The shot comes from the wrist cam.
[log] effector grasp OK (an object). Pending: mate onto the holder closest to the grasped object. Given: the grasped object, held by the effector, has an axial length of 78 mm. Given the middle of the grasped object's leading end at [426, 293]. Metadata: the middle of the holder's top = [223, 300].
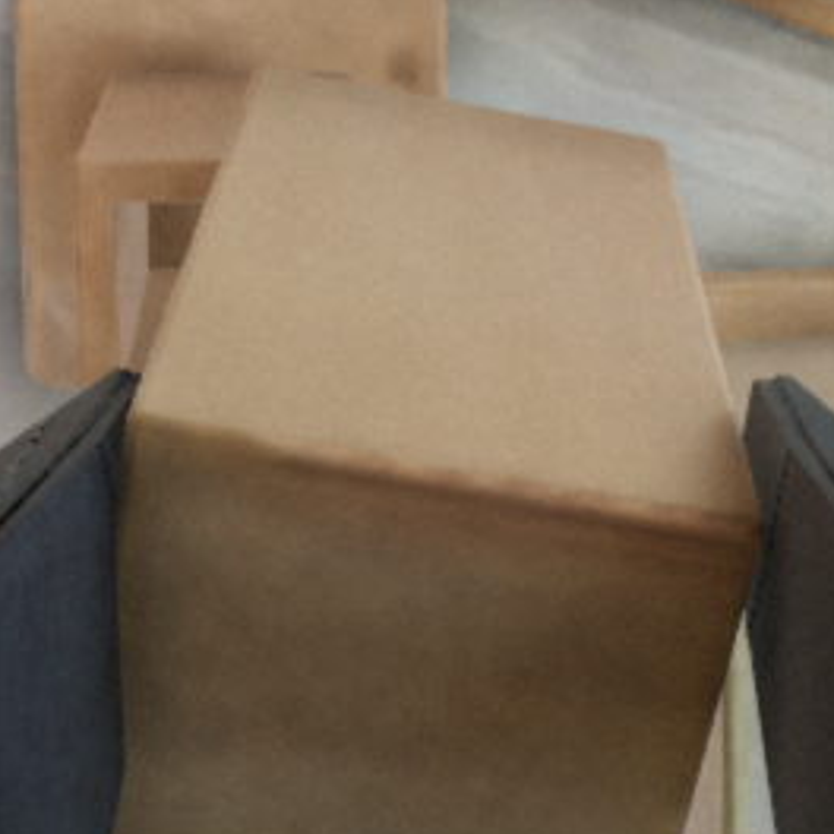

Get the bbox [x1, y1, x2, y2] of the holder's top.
[69, 157, 372, 439]
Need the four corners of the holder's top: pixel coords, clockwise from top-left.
[69, 159], [372, 157], [371, 434], [78, 439]
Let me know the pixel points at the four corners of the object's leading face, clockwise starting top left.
[254, 63], [670, 137], [584, 505], [196, 440]
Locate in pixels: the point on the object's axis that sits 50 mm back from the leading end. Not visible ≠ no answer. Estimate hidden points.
[411, 535]
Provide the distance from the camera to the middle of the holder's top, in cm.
22.1 cm
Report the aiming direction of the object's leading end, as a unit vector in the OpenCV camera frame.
[0.01, -0.35, 0.94]
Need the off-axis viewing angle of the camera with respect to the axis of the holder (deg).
17°
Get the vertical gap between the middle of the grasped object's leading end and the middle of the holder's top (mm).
8.2 mm
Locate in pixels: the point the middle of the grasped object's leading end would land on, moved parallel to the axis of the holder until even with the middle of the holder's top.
[421, 271]
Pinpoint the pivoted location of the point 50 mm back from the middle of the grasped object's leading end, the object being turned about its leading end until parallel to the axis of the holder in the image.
[470, 472]
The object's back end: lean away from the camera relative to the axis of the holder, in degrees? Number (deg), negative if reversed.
6
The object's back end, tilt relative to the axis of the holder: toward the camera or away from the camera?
away
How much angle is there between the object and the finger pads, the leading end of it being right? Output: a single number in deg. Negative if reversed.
-1
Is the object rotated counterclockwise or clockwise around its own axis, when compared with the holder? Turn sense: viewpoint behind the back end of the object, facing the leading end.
clockwise
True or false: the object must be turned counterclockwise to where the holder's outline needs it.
True
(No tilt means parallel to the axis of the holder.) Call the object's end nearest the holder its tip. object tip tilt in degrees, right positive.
6
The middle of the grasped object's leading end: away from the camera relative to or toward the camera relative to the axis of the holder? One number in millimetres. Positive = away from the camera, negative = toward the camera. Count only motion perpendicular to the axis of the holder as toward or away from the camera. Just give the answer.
-1.5
